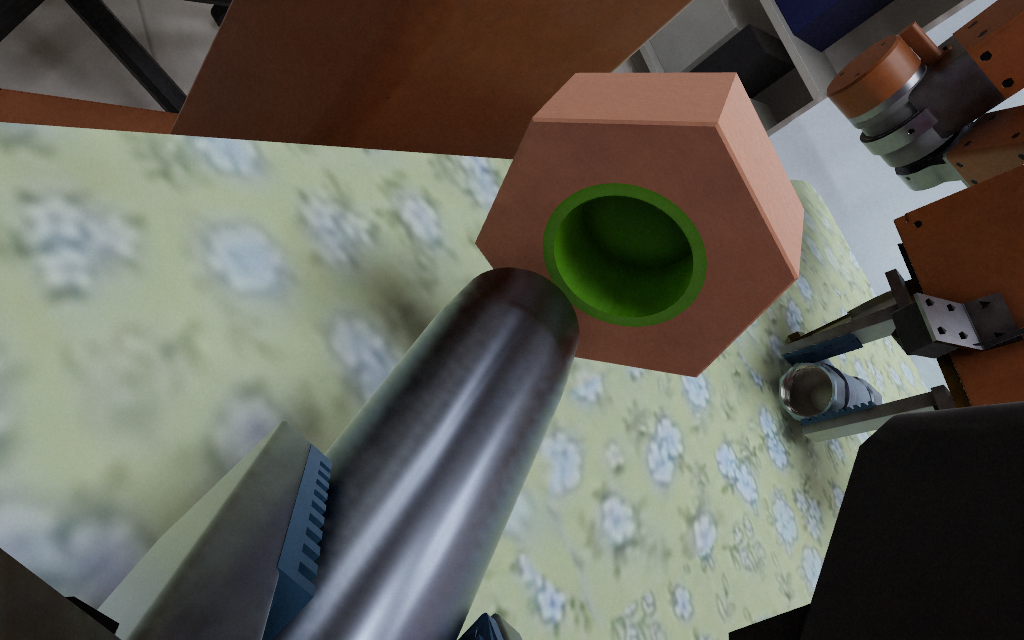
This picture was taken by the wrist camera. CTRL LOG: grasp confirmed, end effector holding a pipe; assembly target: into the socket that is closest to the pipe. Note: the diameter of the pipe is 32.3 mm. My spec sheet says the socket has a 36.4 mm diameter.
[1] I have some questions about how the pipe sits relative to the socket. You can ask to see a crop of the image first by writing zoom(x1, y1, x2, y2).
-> zoom(180, 20, 800, 640)
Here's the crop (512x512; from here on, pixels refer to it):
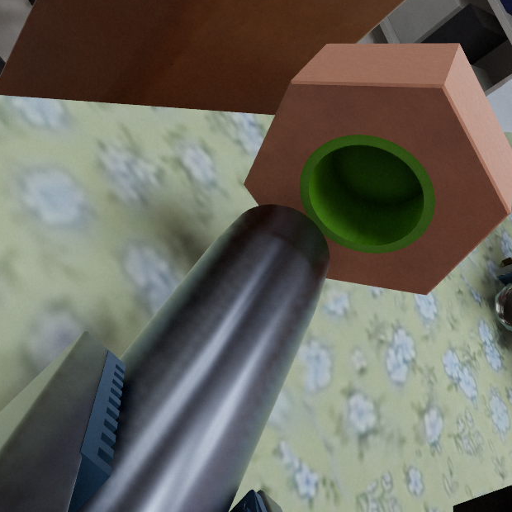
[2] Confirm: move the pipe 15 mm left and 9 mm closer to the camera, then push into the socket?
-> Not yet. That move goes the wrong way. Tilt the pipe's rear end 4.8° farther from the camera, pivoting on its leading end. Shift the pipe 15 mm right and 9 mm closer to the camera. Then guide it straight in.
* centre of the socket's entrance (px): (364,198)
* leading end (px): (281,247)
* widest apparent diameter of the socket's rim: 118 px
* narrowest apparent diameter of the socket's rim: 97 px
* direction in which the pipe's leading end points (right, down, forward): [0.34, -0.54, 0.77]
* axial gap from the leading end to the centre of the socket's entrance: 28 mm
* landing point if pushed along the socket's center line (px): (311,197)
